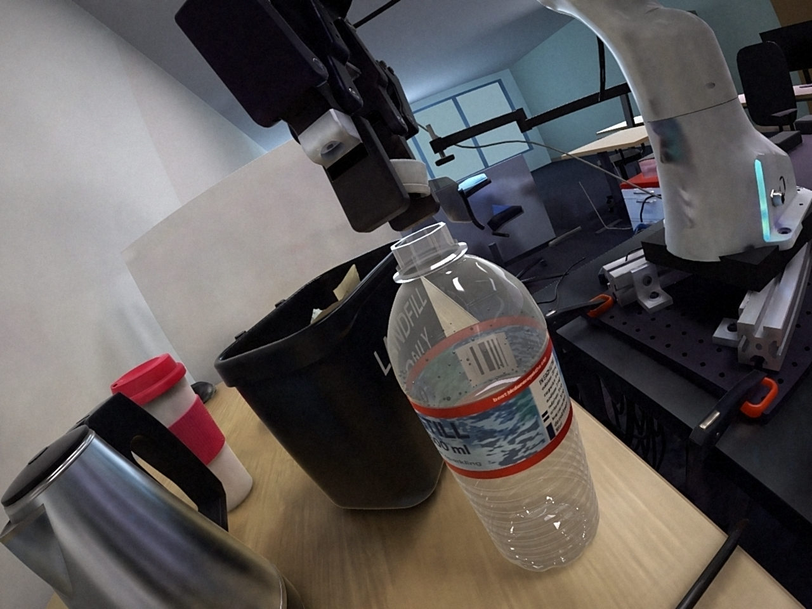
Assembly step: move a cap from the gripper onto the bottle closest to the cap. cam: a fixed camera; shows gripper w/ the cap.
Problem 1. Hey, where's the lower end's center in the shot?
(392, 197)
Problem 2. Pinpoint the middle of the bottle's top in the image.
(417, 235)
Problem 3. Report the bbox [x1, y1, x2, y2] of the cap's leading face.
[355, 191, 430, 202]
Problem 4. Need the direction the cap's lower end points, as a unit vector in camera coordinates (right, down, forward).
[0.09, 0.98, 0.16]
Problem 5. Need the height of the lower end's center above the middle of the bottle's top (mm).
17 mm
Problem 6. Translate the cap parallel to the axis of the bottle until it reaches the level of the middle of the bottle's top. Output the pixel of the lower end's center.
(411, 236)
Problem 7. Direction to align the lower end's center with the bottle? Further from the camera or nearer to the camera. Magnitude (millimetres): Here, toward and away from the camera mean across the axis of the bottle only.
Hard to tell from this view: probably between 10 mm nearer and 2 mm further. A closer look or another angle would help.
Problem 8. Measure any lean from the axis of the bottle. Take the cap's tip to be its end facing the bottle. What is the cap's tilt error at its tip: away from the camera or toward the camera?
The tip is off by 8° toward the camera.
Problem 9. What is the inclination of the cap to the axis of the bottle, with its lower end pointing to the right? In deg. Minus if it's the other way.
-21
